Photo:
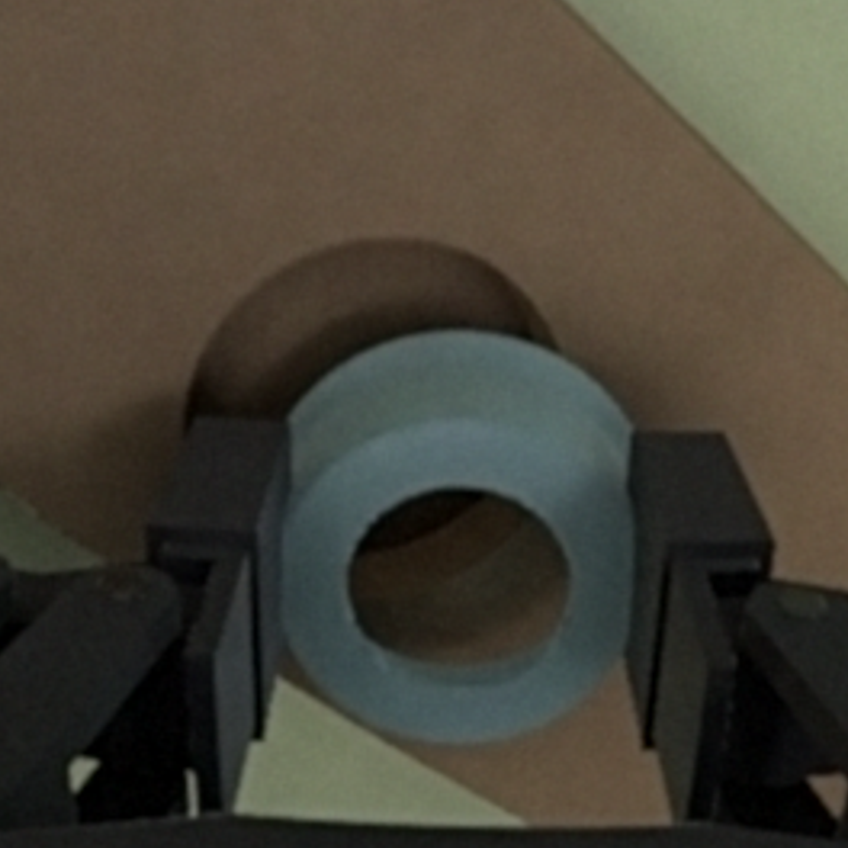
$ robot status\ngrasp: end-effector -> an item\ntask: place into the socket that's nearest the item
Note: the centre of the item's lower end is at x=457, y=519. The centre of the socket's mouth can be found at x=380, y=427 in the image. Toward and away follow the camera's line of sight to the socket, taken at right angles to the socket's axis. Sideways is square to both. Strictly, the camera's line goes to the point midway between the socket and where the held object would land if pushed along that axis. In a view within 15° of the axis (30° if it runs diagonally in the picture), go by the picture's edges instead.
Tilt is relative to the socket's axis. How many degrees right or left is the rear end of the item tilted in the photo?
11° left.
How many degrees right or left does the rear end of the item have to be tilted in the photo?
11° right.
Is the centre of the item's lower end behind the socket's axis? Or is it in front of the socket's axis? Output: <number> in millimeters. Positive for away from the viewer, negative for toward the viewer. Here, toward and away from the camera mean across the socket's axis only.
8.9
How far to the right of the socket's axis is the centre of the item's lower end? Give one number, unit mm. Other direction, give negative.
1.5
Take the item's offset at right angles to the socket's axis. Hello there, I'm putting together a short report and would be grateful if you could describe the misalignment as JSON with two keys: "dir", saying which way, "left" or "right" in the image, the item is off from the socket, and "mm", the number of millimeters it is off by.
{"dir": "right", "mm": 1.5}
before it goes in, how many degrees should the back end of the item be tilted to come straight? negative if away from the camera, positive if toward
-11°
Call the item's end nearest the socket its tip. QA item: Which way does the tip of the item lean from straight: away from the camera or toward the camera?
The tip leans 11° away from the camera.
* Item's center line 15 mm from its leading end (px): x=458, y=587
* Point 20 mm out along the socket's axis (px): x=436, y=520
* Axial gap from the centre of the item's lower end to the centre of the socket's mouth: 6.4 mm
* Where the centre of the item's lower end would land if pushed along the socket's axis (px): x=439, y=491
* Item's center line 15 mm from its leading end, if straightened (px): x=507, y=597
